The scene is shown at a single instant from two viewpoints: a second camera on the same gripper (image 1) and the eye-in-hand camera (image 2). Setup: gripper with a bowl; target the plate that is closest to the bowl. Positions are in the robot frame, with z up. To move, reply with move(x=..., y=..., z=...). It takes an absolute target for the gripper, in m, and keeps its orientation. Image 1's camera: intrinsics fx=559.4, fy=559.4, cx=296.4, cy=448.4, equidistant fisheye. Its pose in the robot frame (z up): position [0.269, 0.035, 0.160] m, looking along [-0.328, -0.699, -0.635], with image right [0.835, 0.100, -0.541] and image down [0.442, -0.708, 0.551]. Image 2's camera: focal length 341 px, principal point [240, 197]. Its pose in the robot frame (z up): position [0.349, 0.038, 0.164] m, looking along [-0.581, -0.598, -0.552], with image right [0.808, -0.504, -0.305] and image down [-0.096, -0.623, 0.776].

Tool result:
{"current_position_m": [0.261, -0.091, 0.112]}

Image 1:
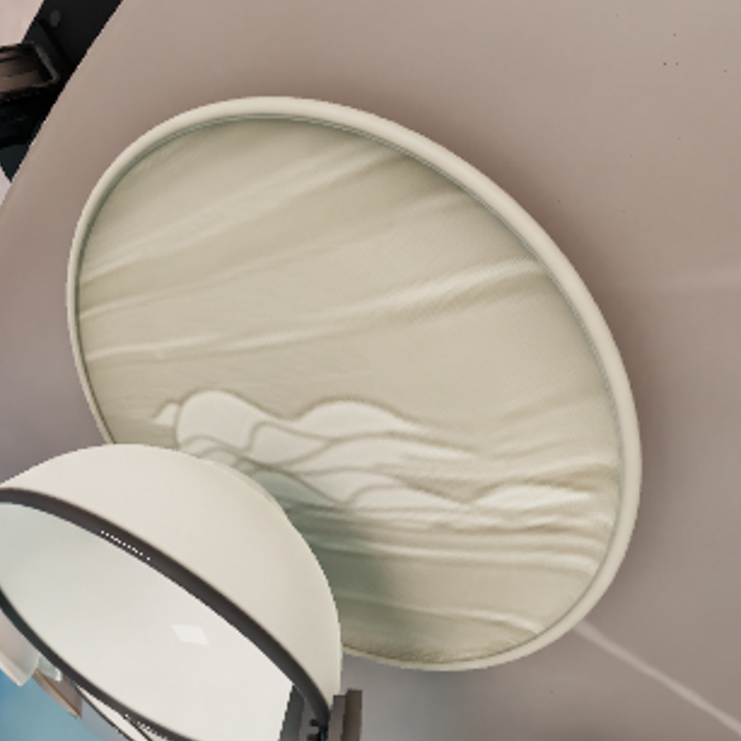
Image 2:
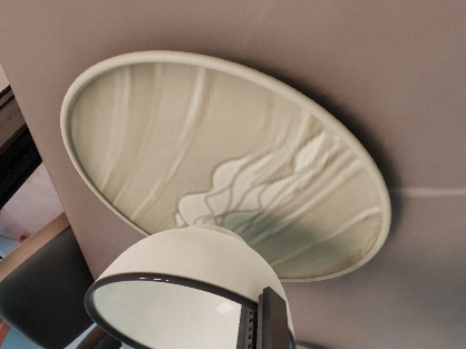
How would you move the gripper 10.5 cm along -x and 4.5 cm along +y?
move(x=0.156, y=-0.046, z=0.112)
